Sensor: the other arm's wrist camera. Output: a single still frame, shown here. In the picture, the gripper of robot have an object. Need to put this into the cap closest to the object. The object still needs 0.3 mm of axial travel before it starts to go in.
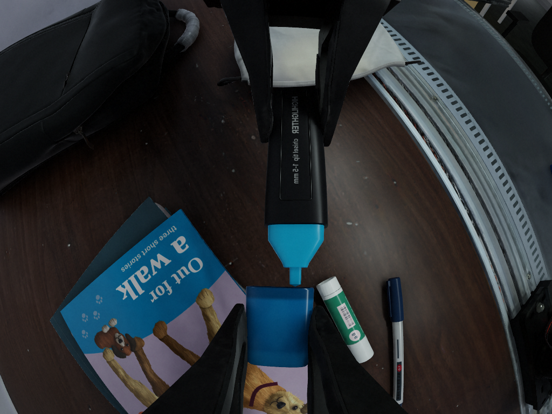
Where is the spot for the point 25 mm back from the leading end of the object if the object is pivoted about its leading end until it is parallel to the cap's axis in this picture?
[296, 227]

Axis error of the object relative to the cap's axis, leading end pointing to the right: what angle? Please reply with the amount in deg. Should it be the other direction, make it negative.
0

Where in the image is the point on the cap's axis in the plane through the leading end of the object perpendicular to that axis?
[280, 286]

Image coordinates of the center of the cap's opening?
[280, 287]

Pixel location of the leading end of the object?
[295, 286]

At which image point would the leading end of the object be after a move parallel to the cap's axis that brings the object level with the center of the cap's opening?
[295, 287]
